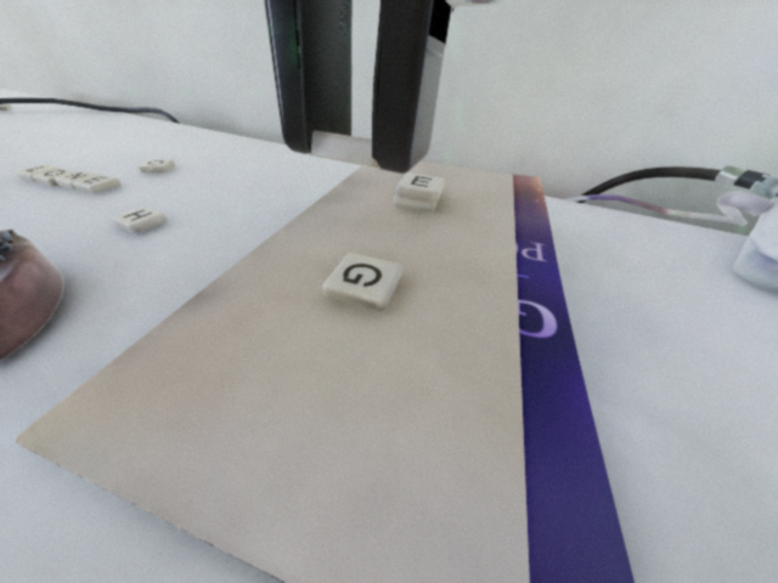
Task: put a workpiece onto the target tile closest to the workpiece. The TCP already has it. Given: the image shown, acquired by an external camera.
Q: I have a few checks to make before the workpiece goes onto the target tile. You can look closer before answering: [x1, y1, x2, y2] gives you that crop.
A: [230, 120, 460, 350]
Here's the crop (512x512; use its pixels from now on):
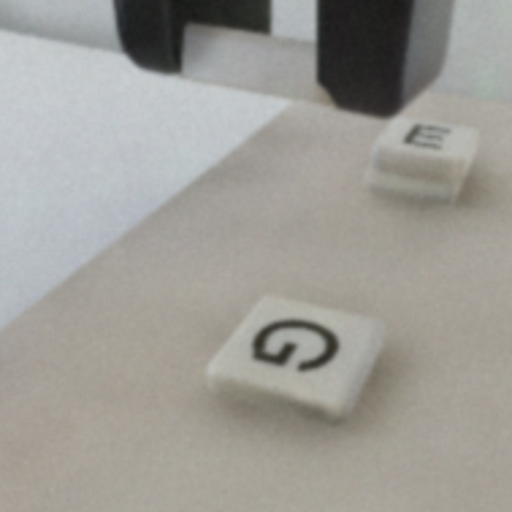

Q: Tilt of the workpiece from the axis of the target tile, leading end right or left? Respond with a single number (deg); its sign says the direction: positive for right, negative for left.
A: -9

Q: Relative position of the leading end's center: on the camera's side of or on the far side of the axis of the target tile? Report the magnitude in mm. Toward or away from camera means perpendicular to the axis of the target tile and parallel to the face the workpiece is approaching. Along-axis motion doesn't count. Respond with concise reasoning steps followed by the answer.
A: Leading end at x=289, y=98, target tile at x=299, y=342
Gap along the axis ≈ 29.8 mm
Pushed straight on, it lands at x=296, y=318
Its miss has a component of 23.5 px away from the camera
Scale that way ≈ 4.38 px/mm
Offset = 23.5 / 4.38 = 5.4 mm
So: 5.4 mm to the far side

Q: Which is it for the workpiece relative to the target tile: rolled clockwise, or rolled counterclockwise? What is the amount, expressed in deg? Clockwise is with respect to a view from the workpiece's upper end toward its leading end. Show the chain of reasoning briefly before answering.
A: Across its leading end, its midline runs from x=217, y=84 to x=369, y=113
Matched to the target tile, that would run from x=211, y=83 to x=373, y=114
So it's rolled about 8° clockwise
So: 8 degrees clockwise

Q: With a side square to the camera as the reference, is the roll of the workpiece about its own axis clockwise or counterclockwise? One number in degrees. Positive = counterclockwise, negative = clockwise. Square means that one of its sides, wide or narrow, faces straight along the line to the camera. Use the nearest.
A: -31

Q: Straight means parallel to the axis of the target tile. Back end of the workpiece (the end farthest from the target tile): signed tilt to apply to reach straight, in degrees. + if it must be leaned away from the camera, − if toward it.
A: -17°

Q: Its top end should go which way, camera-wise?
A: Toward the camera.
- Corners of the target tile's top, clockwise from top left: x=264, y=290, x=388, y=318, x=343, y=407, x=200, y=369
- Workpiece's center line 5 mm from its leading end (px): x=295, y=46
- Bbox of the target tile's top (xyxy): [200, 290, 388, 407]
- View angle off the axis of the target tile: 52 degrees
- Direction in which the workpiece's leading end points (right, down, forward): [-0.17, 0.90, 0.41]
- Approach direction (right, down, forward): [-0.04, 0.74, 0.67]
